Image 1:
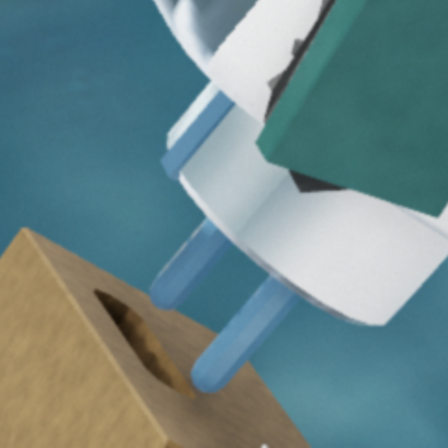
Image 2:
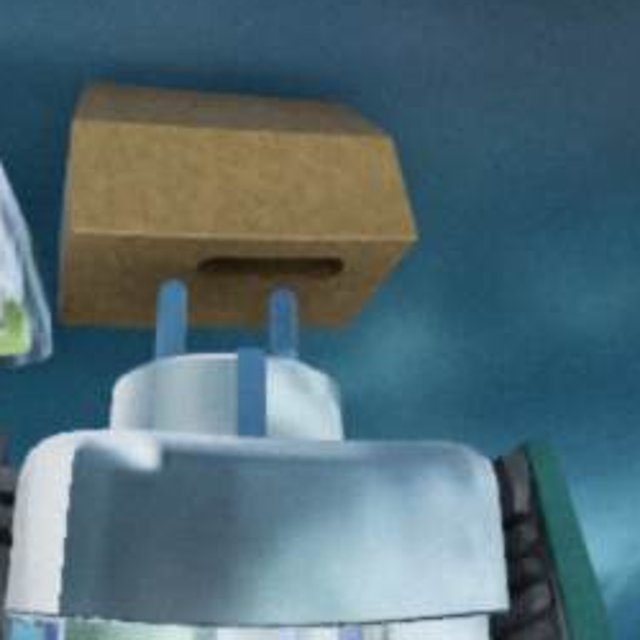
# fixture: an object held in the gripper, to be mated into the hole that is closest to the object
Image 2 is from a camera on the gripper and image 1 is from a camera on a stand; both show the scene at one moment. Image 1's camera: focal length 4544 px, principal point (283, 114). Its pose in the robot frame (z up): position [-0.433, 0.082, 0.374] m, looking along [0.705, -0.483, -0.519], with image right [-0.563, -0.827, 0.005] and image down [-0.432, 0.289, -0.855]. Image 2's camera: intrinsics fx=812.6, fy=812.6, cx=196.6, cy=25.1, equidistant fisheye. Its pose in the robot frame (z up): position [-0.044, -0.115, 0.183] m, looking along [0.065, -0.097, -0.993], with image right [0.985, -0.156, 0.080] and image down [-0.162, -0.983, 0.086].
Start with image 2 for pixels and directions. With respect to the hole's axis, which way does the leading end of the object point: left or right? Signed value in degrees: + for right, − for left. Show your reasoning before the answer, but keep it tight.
Leading end at (228, 286)
50 mm back along its center line: (223, 579)
If it were straight, that would be at (259, 577)
The difference has a component of 36.5 px left
At about 6.9 px/mm, that's 36.5 / 6.9 = 5.3 mm
Its rear end leans asin(5.3 / 50) = 6° that way, so its leading end points right
So: 6

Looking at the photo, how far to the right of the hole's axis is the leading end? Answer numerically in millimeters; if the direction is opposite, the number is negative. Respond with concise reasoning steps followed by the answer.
Leading end at (228, 286), hole at (270, 269)
Gap along the axis ≈ 3.9 mm
Pushed straight in, it lands at (226, 266)
Its miss has a component of 43.5 px left
Scale that way ≈ 5.72 px/mm
Offset = 43.5 / 5.72 = 7.6 mm
So: -7.6

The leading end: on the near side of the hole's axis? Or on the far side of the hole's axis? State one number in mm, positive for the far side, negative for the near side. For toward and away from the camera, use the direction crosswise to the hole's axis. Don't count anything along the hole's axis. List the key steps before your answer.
Image 2: leading end at (228, 286), hole at (270, 269)
Image 1: leading end at (177, 345), hole at (144, 343)
Let g be the gap along the axis, d the offset away from image 2's camera, and s the offset to the right in image 2
s ≈ -7.6 mm
In image 2 it looks 1.9 mm out along the axis: 0.89 g + 0.46 d + 0.01 s = 1.9
In image 1 it looks 3.5 mm across the axis (right is positive): 0.67 d - 0.74 s = 3.5
Solving: g = 3.9 mm, d = -3.2 mm
So: -3.2
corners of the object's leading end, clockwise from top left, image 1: (140, 289), (165, 304), (215, 402), (190, 387)
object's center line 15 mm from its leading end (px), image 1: (253, 256)
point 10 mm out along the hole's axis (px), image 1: (189, 280)
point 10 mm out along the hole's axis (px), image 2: (278, 319)
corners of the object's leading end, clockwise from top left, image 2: (164, 274), (296, 286), (289, 296), (161, 285)
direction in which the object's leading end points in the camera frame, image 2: [0.03, -0.71, 0.70]
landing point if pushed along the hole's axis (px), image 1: (159, 369)
